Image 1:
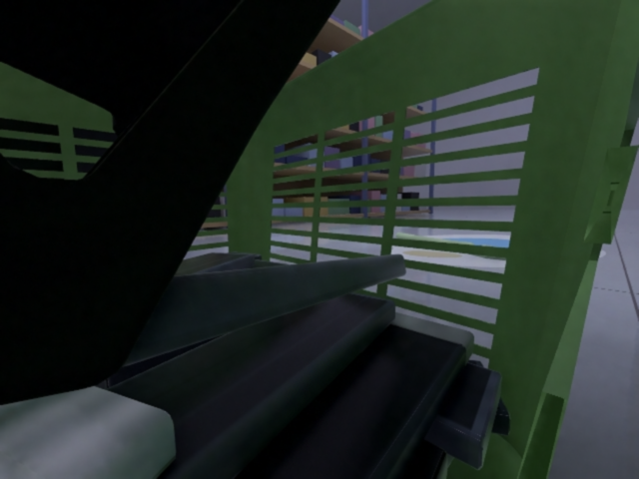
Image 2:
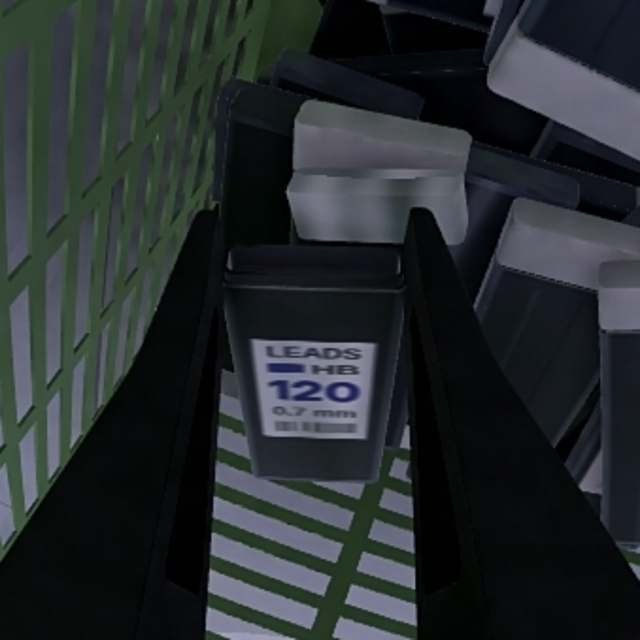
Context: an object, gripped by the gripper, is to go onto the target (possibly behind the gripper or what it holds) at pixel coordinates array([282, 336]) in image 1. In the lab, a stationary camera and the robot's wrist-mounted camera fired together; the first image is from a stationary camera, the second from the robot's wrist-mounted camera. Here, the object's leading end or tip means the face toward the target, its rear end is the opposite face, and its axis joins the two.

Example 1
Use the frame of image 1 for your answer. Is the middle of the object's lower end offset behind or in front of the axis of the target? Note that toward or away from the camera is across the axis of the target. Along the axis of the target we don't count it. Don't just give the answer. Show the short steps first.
Image 1: leading end at x=291, y=299, target at x=282, y=336
Image 2: leading end at x=316, y=370, target at x=353, y=338
Let g be the gap along the axis, d the offset away from image 1's camera, and s the offset to the right in image 1
s ≈ 2.7 mm
In image 1 it looks 8.6 mm out along the axis: 0.89 g + 0.45 d - 0.01 s = 8.6
In image 2 it looks -5.4 mm across the axis (right is positive): 0.76 d - 0.65 s = -5.4
Solving: g = 12.1 mm, d = -4.8 mm
So: In front

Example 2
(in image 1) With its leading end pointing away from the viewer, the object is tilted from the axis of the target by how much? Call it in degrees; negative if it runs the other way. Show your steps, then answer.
If it were straight, the object would be seen about 70° from end-on
It's seen about 85° from end-on
Its rear end leans 85 - 70 = 15° away from the viewer, so its leading end points toward the viewer
So: -15

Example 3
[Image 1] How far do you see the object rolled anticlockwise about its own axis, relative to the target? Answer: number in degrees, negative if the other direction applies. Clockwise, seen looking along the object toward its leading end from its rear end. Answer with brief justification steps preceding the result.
Across its leading end, its midline runs from x=249, y=302 to x=346, y=296
Matched to the target, that would run from x=250, y=302 to x=345, y=296
So it's rolled about 2° anticlockwise
So: +2

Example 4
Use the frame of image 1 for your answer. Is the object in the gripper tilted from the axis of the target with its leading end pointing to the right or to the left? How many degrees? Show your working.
Leading end at x=291, y=299
10 mm back along its center line: x=286, y=260
If it were straight, that would be at x=290, y=261
The difference has a component of 3.5 px to the left
At about 3.99 px/mm, that's 3.5 / 3.99 = 0.9 mm
Its rear end leans asin(0.9 / 10) = 5° that way, so its leading end points to the right
So: 5 degrees right

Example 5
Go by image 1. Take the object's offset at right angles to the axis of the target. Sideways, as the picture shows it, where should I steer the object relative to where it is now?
Further left

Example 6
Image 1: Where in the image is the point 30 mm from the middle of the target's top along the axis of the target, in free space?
x=278, y=227

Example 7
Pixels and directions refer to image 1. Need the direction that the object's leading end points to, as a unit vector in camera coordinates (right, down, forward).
[0.14, 0.98, -0.11]

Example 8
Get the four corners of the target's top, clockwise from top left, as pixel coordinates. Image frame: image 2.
x=289, y=176, x=456, y=213, x=398, y=454, x=280, y=424

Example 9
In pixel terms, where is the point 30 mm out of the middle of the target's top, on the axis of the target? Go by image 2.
x=316, y=449

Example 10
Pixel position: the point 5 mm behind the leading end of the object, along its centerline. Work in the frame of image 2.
x=315, y=390

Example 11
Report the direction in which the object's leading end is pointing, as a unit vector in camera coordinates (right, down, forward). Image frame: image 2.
[0.09, -0.72, 0.69]

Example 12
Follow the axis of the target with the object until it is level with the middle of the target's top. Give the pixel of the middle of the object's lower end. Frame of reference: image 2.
x=331, y=328

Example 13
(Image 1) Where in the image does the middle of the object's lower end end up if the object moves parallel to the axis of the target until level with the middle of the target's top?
x=293, y=344
